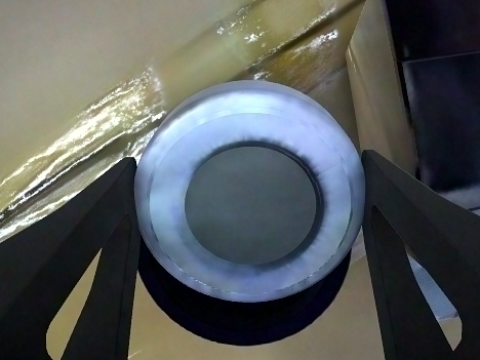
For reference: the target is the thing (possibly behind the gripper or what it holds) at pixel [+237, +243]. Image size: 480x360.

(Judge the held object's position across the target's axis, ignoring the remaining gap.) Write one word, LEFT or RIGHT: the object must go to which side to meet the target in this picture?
LEFT
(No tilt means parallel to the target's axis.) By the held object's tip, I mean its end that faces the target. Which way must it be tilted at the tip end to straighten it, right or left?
right
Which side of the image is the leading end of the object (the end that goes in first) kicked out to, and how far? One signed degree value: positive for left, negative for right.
6.8°
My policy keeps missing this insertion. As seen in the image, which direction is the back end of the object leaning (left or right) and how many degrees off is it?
Right, 6.8 degrees
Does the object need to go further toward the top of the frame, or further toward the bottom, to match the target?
Further toward the bottom
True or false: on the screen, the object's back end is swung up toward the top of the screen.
False
